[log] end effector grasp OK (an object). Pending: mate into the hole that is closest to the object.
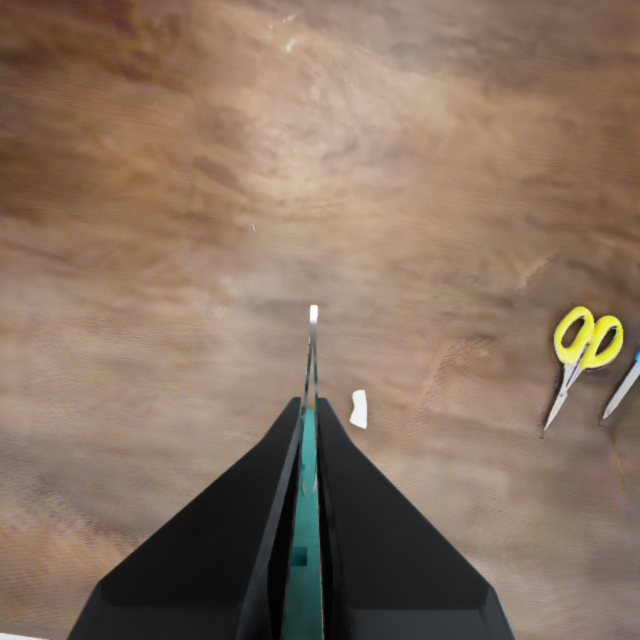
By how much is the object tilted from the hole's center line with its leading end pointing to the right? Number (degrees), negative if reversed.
1
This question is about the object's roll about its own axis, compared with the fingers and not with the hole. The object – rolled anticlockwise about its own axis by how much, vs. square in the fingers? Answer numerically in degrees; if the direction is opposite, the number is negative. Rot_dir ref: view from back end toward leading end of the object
1
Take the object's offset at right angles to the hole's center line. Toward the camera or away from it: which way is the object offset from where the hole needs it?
Away
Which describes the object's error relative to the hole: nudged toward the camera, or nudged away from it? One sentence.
It's nudged away from the camera.
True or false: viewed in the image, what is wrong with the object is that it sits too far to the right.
True
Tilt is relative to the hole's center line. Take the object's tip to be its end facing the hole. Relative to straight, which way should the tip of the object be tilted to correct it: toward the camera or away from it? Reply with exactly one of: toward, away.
toward
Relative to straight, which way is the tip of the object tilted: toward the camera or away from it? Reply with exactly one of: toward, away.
away
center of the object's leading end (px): (307, 493)
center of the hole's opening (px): (295, 556)
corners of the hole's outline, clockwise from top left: (283, 546), (307, 546), (307, 566), (282, 566)
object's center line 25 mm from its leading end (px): (309, 447)
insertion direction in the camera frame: [-0.05, 0.97, 0.22]
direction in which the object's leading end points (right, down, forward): [-0.04, 0.91, 0.41]
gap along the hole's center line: 29 mm
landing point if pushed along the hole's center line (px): (305, 552)
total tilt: 11°
